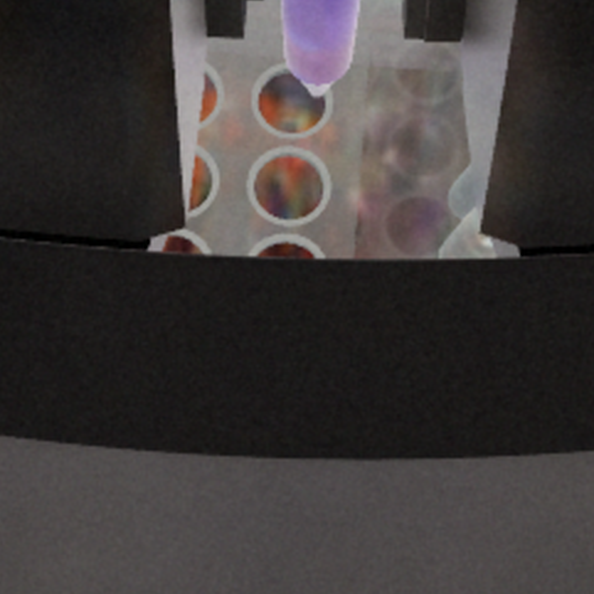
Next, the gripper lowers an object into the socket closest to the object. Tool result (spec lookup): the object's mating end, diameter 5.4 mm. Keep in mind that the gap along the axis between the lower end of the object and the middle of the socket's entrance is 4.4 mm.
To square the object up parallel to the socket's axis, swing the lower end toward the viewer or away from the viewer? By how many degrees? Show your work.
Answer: If it were straight, the object would be seen about 16° from end-on
It's seen about 23° from end-on
Its back end leans 23 - 16 = 7° away from the viewer, so its lower end points toward the viewer
Answer: 7° away

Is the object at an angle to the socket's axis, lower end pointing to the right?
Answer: Yes
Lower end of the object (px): [316, 94]
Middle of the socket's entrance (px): [292, 100]
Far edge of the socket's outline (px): [299, 68]
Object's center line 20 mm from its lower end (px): [318, 43]
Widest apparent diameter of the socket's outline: 69 px
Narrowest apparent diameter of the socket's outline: 64 px
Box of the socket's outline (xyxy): [257, 67, 326, 132]
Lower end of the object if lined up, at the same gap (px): [293, 93]
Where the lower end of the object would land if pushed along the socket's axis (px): [315, 100]
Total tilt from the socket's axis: 8°
